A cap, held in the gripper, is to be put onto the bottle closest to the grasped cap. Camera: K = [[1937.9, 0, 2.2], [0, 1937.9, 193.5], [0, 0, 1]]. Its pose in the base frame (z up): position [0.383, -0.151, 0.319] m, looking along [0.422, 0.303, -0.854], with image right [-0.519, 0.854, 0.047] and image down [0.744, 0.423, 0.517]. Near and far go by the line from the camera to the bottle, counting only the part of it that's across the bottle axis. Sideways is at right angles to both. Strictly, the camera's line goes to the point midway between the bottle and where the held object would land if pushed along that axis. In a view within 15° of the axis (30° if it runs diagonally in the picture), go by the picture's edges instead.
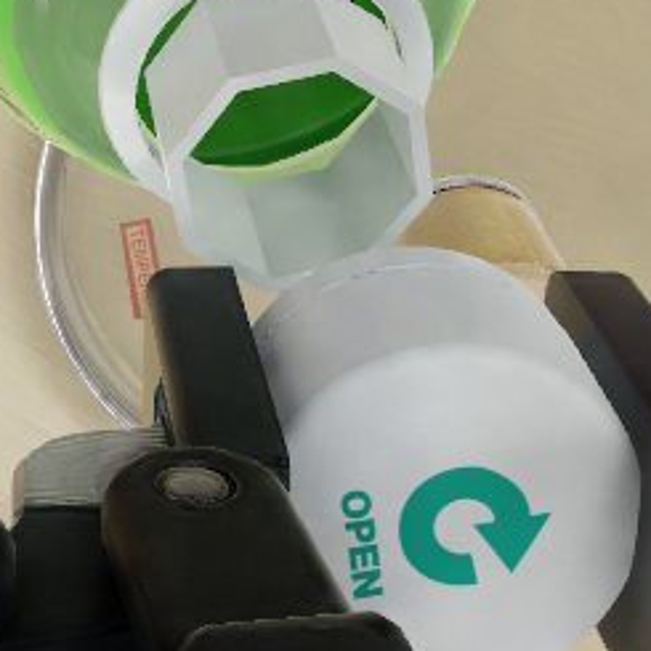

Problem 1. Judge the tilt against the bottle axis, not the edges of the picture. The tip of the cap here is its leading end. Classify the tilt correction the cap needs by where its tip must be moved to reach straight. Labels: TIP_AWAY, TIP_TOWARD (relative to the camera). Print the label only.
TIP_TOWARD
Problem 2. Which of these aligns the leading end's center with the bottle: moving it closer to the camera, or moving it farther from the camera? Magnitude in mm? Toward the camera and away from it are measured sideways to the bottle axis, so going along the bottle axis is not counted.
12.8 mm closer
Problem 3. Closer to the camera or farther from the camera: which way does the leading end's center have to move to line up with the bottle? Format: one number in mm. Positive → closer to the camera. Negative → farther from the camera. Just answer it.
12.8
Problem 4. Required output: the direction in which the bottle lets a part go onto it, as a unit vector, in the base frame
[0.00, 0.00, -1.00]
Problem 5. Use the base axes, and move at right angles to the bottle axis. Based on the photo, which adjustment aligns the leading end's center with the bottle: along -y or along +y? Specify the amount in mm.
10.8 mm -y
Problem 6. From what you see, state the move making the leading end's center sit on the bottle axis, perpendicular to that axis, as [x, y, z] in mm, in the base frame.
[-6.9, -10.8, 0.0]
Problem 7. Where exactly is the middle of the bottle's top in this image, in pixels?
(301, 179)
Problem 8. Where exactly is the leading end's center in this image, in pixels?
(398, 410)
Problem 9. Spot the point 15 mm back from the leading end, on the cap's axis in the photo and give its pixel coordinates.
(434, 493)
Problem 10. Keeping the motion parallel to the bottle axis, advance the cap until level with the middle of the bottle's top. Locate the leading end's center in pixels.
(353, 285)
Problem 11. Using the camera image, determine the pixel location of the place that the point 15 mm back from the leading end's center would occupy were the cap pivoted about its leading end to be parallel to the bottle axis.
(441, 529)
